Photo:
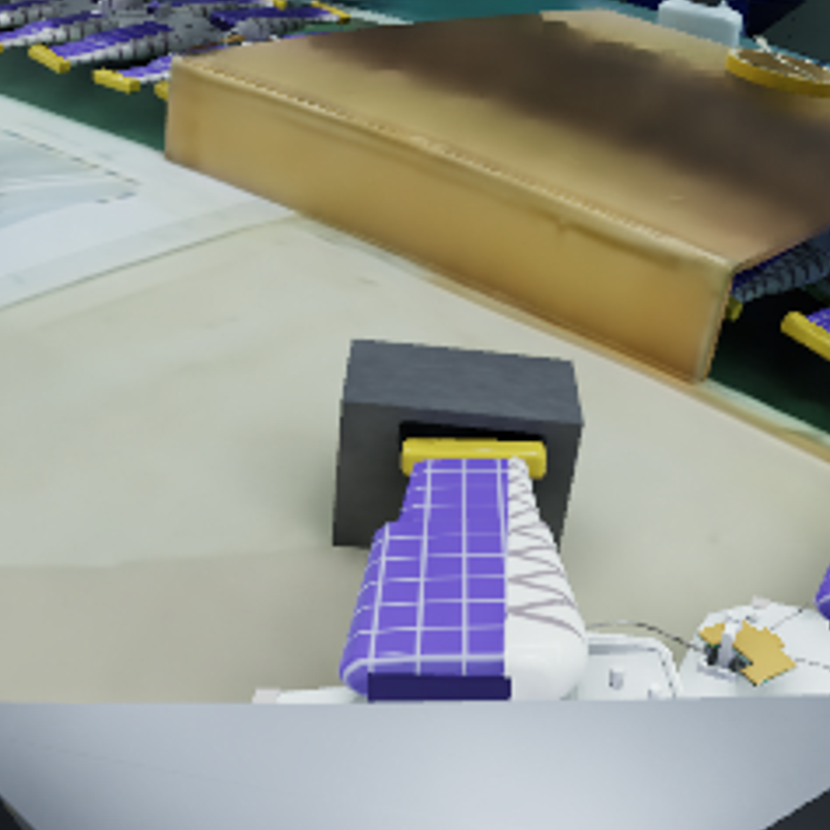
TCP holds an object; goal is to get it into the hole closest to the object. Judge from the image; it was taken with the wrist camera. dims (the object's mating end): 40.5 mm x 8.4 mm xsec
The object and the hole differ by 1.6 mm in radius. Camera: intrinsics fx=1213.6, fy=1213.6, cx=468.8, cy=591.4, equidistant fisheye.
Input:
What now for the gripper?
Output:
Swing the object's rear end 7.4° to the far side, pivoting on its leading end. Twist it 5.1° clockwise, as seen from its rear end. Then push it straight in.
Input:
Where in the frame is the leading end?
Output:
(473, 451)
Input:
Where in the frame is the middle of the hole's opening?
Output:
(471, 444)
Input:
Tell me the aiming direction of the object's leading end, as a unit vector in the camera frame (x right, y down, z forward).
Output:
[0.00, -0.50, 0.86]
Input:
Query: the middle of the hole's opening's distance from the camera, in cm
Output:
35.4 cm
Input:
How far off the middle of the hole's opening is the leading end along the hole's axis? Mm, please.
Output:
3 mm
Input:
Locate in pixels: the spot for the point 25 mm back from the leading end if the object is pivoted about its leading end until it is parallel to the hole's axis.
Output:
(474, 498)
